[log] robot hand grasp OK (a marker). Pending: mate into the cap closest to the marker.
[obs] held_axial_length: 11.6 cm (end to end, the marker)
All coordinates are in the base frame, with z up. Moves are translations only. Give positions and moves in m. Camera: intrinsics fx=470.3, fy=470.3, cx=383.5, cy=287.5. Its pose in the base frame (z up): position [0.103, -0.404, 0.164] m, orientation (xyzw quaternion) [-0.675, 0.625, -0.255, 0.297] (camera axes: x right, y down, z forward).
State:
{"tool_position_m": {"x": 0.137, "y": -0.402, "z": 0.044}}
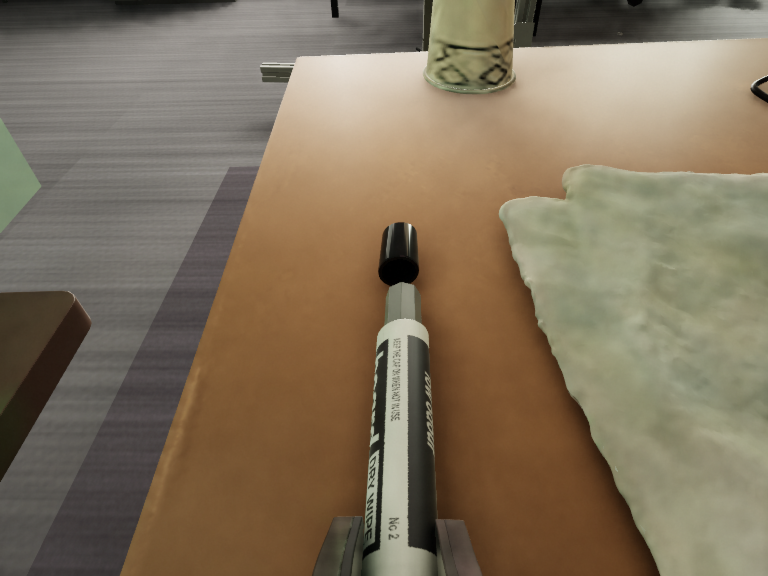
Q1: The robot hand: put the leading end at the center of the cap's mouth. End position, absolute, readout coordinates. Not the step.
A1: {"x": 0.151, "y": -0.399, "z": 0.044}
